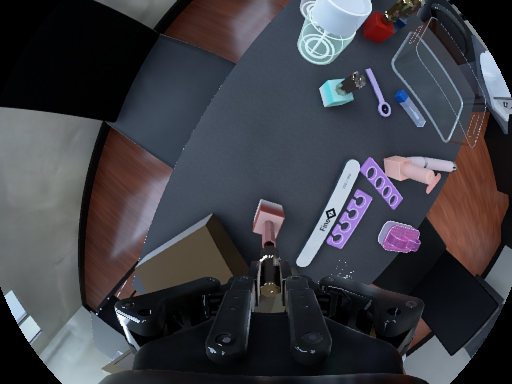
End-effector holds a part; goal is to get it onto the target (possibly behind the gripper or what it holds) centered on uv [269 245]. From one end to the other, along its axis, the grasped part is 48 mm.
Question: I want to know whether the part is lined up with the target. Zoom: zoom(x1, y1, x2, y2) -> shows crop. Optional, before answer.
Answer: zoom(240, 210, 340, 310)
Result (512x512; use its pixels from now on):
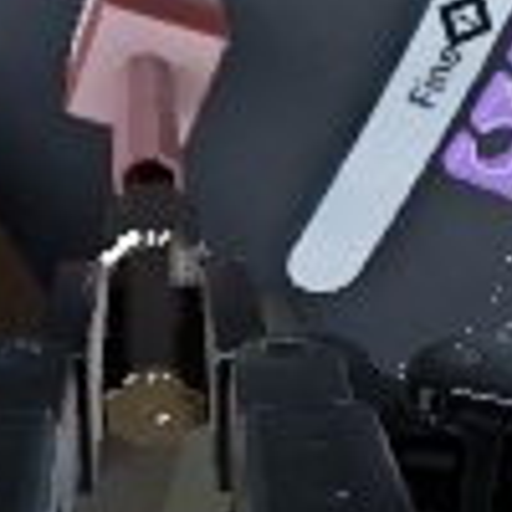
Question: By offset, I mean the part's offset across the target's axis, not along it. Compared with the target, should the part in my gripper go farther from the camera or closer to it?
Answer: It should go closer to the camera.
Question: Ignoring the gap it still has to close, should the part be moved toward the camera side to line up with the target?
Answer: Yes
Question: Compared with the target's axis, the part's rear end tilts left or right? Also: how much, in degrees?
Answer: 0°
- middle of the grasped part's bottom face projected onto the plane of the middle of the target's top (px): (151, 195)
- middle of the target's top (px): (148, 182)
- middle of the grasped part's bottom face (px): (152, 218)
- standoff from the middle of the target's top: 7.9 mm
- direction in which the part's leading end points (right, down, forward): [0.05, -0.29, 0.96]
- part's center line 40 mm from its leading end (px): (155, 374)
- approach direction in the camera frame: [0.05, -0.27, 0.96]
